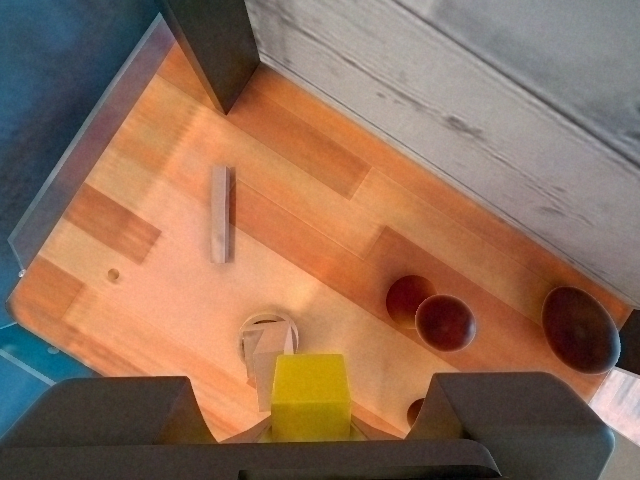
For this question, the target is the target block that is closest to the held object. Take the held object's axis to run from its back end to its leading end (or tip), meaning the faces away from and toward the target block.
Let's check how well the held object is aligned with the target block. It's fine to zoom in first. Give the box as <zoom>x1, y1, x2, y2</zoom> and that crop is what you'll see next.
<zoom>200, 240, 440, 480</zoom>
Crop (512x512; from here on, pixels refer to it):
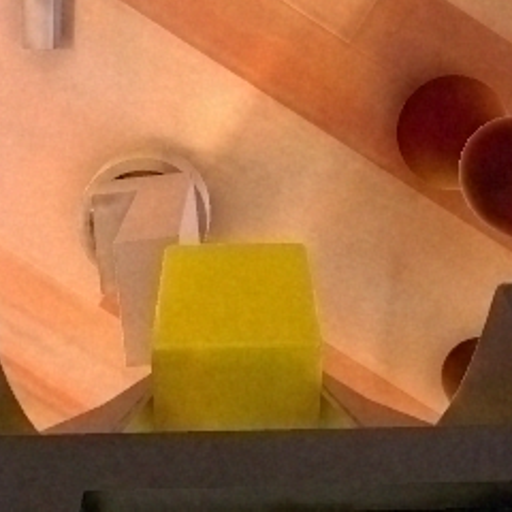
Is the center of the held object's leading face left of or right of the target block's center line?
right
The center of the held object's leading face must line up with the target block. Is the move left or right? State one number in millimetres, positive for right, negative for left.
-21
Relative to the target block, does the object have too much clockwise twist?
Yes.
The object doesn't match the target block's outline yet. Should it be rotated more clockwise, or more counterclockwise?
It should be rotated more counterclockwise.
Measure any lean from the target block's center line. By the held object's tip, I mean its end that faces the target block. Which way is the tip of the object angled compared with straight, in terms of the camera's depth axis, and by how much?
Toward the camera, 16°
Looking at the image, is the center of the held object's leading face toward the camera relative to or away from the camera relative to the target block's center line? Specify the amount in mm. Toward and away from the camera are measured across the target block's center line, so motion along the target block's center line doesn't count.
away, 5 mm
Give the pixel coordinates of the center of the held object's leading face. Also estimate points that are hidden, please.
(236, 359)
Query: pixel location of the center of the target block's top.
(150, 301)
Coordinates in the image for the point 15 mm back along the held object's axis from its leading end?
(236, 419)
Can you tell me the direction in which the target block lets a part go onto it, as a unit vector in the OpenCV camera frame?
[-0.03, -0.02, 1.00]
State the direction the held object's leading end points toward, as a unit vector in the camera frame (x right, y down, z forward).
[-0.03, -0.29, 0.96]
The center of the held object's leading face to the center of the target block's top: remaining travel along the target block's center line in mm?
11 mm
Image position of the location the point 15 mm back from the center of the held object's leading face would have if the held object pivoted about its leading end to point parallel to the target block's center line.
(236, 400)
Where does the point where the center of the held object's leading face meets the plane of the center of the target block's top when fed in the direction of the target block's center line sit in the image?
(236, 333)
